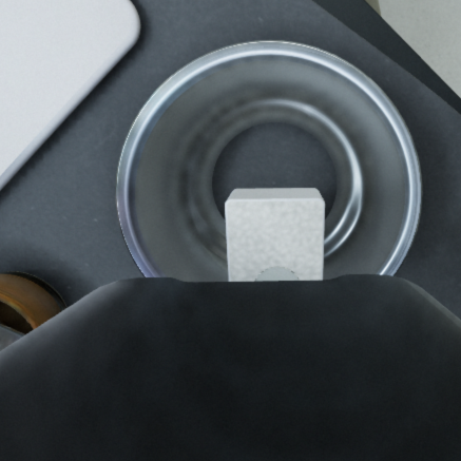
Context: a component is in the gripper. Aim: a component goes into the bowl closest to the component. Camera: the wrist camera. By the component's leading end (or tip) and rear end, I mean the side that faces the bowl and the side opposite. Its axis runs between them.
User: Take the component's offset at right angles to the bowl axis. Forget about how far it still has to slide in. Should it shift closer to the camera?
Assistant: Yes
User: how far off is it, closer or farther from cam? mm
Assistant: farther, 26.5 mm
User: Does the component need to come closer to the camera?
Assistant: Yes.
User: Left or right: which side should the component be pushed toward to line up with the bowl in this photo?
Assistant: left
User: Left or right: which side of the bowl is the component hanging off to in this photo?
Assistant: right
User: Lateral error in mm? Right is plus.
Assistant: 2.0 mm
